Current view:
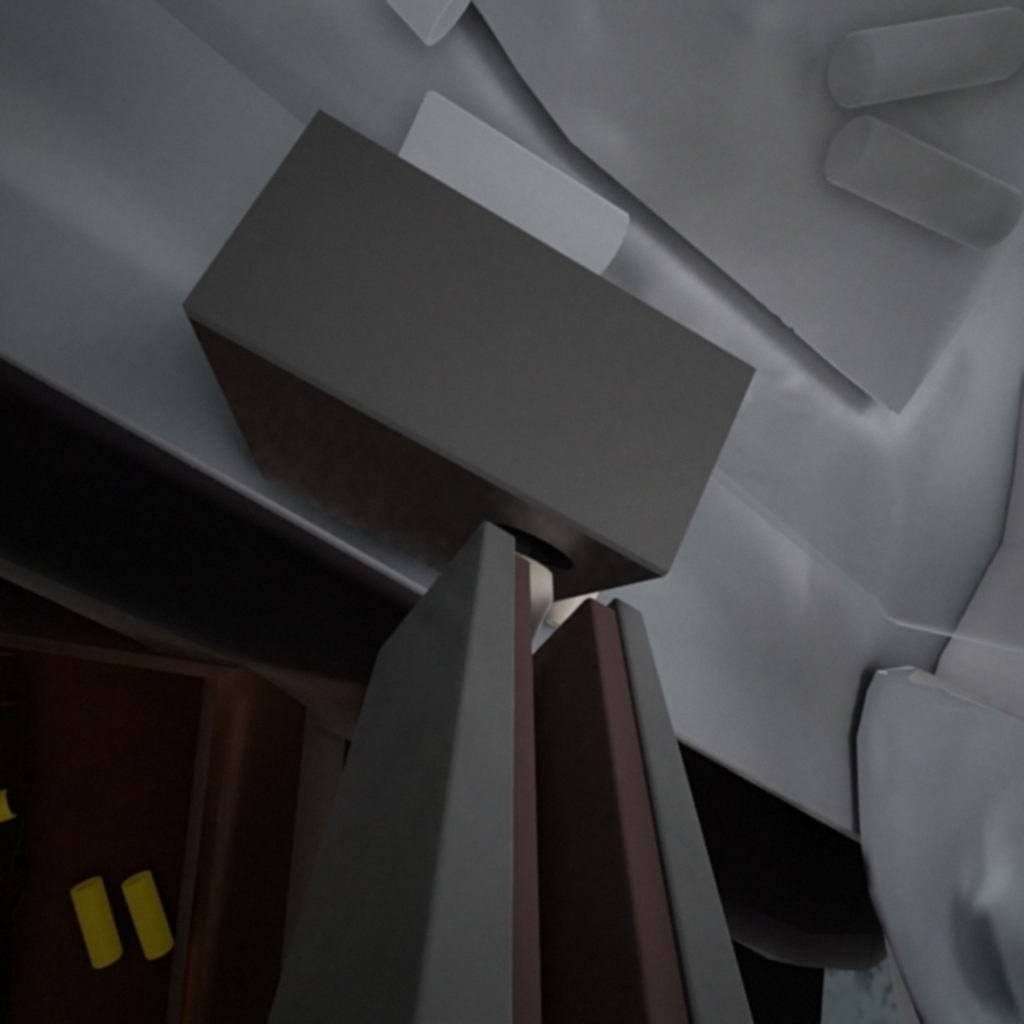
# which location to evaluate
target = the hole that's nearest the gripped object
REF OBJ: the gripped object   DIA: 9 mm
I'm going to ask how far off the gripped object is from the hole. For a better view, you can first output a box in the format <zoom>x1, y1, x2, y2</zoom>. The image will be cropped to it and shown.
<zoom>460, 480, 610, 630</zoom>
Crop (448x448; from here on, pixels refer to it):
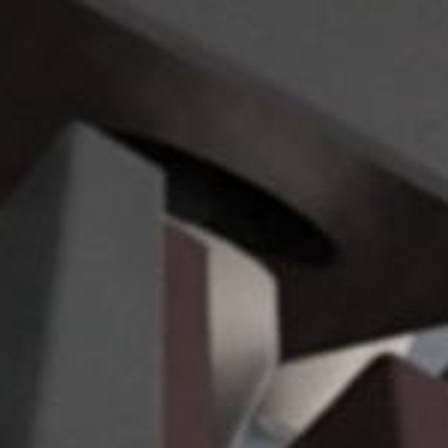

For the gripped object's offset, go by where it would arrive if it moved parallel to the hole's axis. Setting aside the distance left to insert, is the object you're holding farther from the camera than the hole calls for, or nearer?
Nearer

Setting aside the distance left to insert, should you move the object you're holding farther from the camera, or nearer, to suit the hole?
Farther

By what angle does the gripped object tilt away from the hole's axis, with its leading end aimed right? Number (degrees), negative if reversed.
-1

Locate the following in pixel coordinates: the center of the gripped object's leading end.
(198, 237)

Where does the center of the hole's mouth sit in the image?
(213, 200)

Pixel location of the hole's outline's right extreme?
(342, 264)

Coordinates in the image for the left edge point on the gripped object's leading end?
(105, 192)

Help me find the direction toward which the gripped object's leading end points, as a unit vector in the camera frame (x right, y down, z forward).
[0.43, -0.86, 0.27]

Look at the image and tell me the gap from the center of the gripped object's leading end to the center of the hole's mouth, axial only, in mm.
2

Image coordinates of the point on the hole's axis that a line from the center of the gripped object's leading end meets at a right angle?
(191, 245)

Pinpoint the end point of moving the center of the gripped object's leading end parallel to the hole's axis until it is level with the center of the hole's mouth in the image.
(221, 191)

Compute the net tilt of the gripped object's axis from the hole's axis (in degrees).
1

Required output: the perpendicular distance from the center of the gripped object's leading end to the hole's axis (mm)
2
